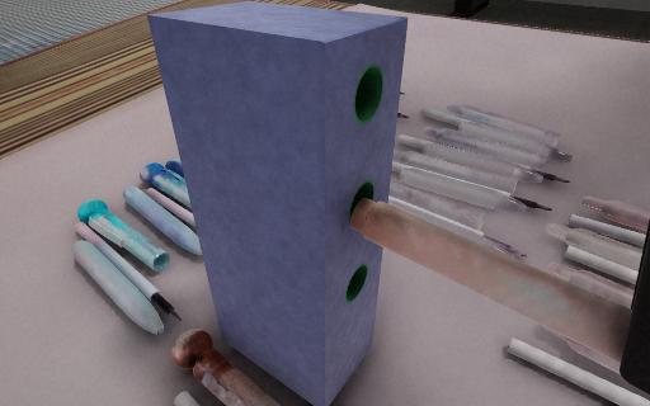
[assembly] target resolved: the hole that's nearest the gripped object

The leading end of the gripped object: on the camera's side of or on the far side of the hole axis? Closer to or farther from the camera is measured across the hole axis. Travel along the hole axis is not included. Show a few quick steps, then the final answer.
Leading end at [359, 213], hole at [362, 203]
Gap along the axis ≈ 1.2 mm
Pushed straight in, it lands at [355, 211]
Its miss has a component of 3.5 px towards the camera
Scale that way ≈ 1.47 px/mm
Offset = 3.5 / 1.47 = 2.4 mm
Final answer: Camera's side
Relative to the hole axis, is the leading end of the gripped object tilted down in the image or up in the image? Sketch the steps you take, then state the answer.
Leading end at [359, 213]
50 mm back along its center line: [555, 303]
If it were straight, that would be at [561, 292]
The difference has a component of 12.4 px down in the image
At about 4.66 px/mm, that's 12.4 / 4.66 = 2.7 mm
Its rear end leans asin(2.7 / 50) = 3° that way, so its leading end points up in the image
Final answer: Up
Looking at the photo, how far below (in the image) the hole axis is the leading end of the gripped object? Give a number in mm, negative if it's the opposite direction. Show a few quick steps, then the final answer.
Leading end at [359, 213], hole at [362, 203]
Gap along the axis ≈ 1.2 mm
Pushed straight in, it lands at [355, 211]
Its miss has a component of 9.8 px down in the image
Scale that way ≈ 3.6 px/mm
Offset = 9.8 / 3.6 = 2.7 mm
Final answer: 2.7
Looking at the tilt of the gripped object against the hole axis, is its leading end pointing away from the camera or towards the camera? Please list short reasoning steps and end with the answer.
If it were straight, the gripped object would be seen about 66° from end-on
It's seen about 69° from end-on
Its rear end leans 69 - 66 = 3° away from the camera, so its leading end points towards the camera
Final answer: Towards
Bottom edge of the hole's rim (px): [354, 224]
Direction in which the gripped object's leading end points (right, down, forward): [-0.81, -0.38, 0.44]
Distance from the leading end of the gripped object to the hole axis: 3.6 mm
